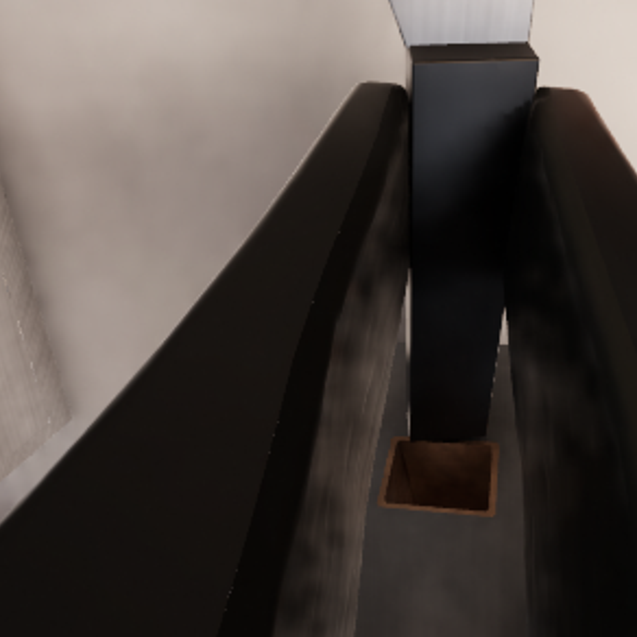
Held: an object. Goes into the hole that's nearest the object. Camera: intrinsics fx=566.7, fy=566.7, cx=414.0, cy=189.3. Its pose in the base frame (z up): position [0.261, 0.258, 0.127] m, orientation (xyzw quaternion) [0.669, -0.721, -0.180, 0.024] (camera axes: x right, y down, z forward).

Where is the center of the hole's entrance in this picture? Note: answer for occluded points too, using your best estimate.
[439, 473]

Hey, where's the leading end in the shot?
[445, 419]

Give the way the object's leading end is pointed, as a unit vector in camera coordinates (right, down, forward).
[-0.01, 0.81, 0.58]

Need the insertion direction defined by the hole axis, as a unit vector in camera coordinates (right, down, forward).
[0.15, 0.85, 0.51]

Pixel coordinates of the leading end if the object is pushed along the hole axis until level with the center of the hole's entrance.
[446, 426]

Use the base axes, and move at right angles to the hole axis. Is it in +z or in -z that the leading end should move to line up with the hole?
+z

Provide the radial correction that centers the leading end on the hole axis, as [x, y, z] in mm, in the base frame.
[-2.0, 0.0, 7.8]

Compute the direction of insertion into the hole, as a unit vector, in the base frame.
[-0.97, 0.00, -0.26]

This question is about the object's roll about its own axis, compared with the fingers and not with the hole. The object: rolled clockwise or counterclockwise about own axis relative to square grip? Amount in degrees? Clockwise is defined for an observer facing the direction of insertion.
10 degrees counterclockwise

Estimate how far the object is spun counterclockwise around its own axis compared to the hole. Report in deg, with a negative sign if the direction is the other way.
15

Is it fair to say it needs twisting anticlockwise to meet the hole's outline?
No

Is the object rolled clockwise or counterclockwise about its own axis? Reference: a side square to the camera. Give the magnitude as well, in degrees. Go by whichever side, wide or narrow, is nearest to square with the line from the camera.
11 degrees counterclockwise

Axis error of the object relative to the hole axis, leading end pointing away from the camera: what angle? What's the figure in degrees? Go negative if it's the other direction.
6

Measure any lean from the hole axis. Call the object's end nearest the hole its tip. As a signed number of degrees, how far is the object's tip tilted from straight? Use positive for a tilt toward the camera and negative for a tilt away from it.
-6°

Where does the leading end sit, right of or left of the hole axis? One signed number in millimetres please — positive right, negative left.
2.5

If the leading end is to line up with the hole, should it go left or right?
left

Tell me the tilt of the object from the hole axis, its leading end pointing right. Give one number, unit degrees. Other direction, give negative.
-8

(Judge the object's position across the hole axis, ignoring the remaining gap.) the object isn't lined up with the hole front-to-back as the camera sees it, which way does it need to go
forward, toward the camera

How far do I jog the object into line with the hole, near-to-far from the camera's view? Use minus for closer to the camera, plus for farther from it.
-7.6 mm
